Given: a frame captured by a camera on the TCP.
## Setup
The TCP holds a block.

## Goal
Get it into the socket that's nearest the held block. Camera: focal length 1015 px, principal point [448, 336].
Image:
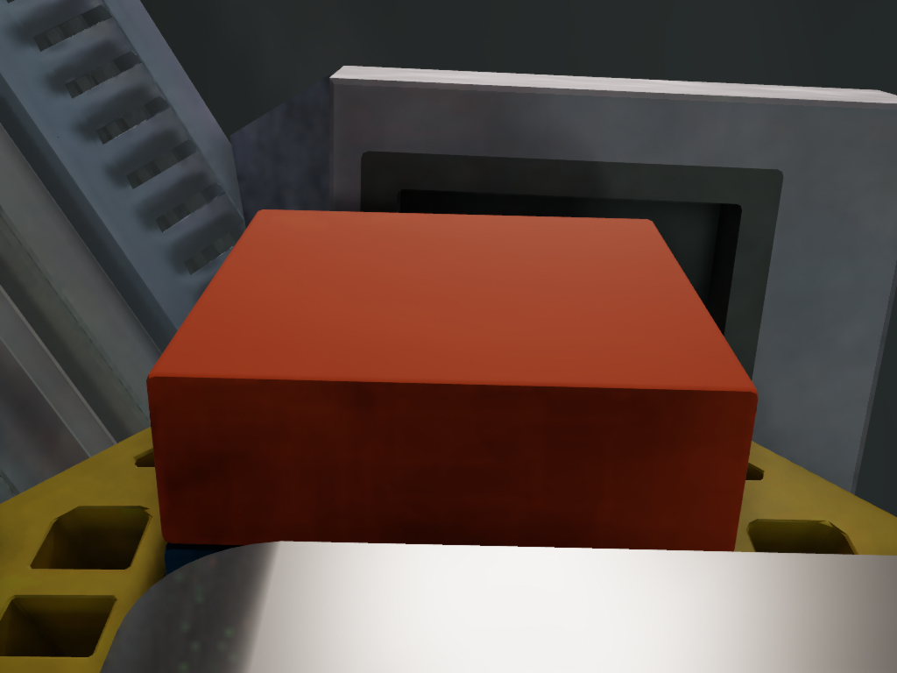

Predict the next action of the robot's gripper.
Tilt the block's back end 3 degrees to the near side, pivoting on its leading end. Shift the block 17.7 mm right and 6.0 mm to the far side. Then slide it straight in.

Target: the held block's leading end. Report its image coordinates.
[450, 390]

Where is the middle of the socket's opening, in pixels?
[556, 357]

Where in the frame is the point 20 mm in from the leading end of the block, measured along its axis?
[449, 456]

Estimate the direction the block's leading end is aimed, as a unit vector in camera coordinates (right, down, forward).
[0.01, -0.39, 0.92]

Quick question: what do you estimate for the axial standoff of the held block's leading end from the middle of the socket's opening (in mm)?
23.2

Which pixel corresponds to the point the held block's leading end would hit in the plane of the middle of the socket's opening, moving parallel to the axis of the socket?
[450, 338]

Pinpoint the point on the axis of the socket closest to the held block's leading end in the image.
[570, 412]
